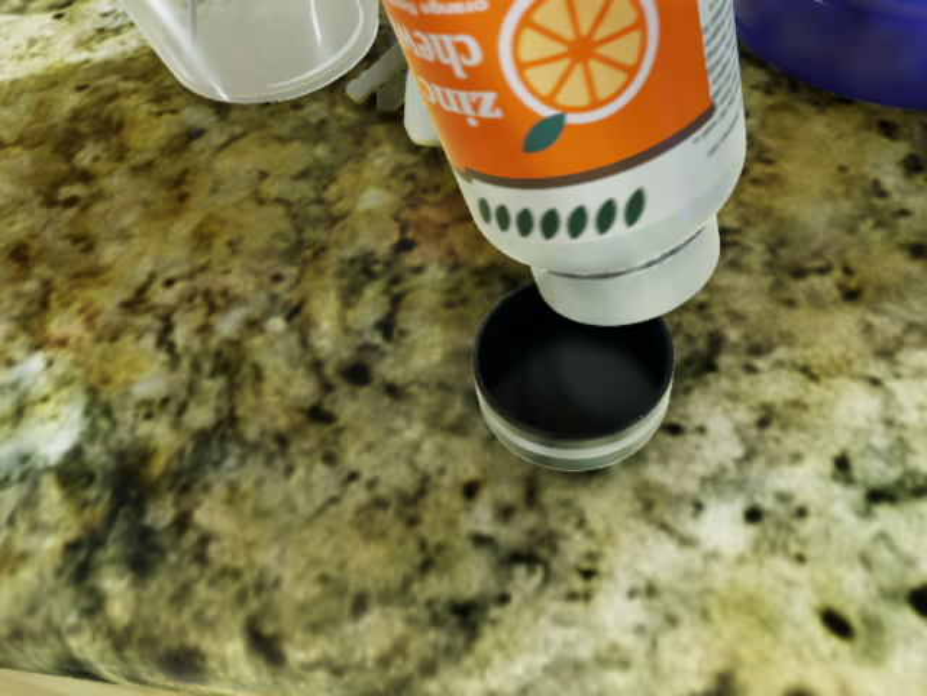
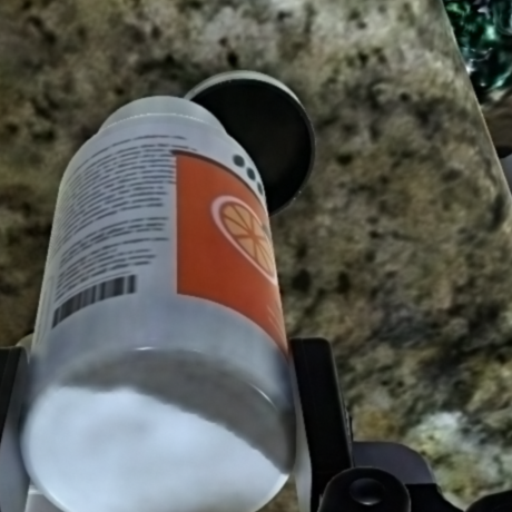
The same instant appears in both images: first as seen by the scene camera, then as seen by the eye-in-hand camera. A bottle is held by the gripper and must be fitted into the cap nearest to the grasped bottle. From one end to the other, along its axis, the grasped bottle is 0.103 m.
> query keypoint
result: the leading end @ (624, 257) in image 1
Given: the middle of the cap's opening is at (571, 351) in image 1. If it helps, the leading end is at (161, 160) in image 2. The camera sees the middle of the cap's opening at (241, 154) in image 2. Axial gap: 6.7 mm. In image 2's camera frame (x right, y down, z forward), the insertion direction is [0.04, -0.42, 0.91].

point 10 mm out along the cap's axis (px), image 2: (243, 164)
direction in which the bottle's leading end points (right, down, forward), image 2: [0.03, -0.63, 0.78]
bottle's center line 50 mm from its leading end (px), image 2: (160, 274)
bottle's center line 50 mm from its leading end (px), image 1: (566, 30)
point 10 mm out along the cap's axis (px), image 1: (570, 321)
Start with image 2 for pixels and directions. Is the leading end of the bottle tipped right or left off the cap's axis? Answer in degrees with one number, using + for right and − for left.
1
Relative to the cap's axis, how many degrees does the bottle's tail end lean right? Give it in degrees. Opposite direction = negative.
-1
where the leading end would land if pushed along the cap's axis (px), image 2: (162, 153)
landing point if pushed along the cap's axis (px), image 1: (623, 278)
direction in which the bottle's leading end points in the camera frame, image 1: [0.32, 0.64, 0.69]
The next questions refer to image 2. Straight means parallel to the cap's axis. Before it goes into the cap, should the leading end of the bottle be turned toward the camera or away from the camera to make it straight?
away
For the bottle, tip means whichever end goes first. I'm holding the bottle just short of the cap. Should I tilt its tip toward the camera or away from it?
Away from the camera.
